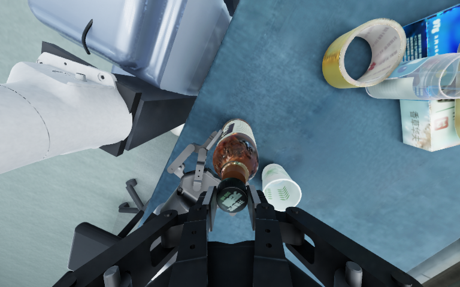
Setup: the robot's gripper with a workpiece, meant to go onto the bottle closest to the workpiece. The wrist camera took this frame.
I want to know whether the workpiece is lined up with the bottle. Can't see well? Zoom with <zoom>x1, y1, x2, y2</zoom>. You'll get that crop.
<zoom>180, 120, 280, 220</zoom>
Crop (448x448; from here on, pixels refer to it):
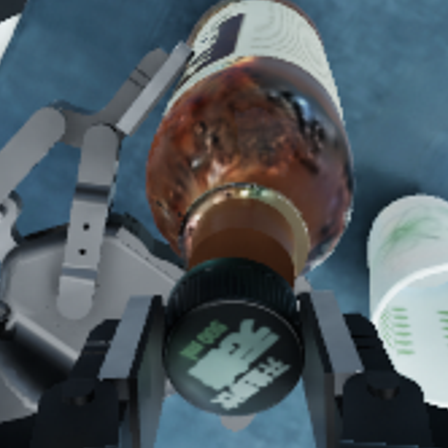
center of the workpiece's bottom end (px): (231, 315)
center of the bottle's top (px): (240, 275)
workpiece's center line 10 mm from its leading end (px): (232, 342)
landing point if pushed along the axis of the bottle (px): (233, 307)
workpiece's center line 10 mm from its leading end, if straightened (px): (228, 343)
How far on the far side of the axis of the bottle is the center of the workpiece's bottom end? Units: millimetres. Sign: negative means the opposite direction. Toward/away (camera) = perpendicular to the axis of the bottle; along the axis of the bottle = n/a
9
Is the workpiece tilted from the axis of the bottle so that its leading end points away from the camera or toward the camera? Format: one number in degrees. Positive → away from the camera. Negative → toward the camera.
2
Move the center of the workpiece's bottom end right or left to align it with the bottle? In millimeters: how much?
1 mm right
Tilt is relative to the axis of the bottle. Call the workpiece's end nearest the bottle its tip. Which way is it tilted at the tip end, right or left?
left
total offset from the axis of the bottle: 9 mm
